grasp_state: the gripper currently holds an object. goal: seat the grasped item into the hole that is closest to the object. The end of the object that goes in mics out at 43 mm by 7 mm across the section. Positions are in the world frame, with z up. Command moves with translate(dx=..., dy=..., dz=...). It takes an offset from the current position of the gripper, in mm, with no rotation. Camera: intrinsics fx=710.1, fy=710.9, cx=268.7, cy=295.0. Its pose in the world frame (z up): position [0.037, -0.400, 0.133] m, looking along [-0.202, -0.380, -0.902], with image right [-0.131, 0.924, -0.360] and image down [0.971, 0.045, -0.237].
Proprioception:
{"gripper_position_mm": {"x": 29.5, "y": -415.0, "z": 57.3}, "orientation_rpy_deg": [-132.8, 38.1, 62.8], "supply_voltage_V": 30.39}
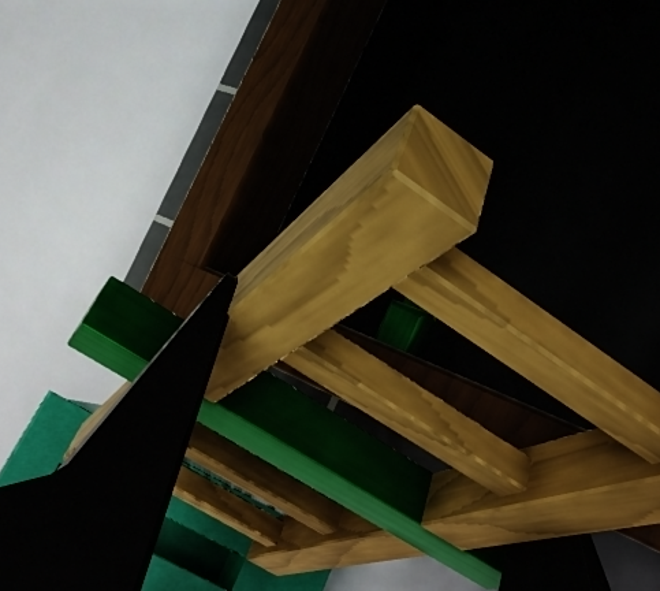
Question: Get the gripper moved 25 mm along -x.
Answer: translate(dx=-25.0, dy=0.0, dz=0.0)
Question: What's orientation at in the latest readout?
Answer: [-132.8, 38.1, 62.8]
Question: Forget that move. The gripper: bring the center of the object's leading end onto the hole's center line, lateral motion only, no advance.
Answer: translate(dx=6.9, dy=0.2, dz=0.4)
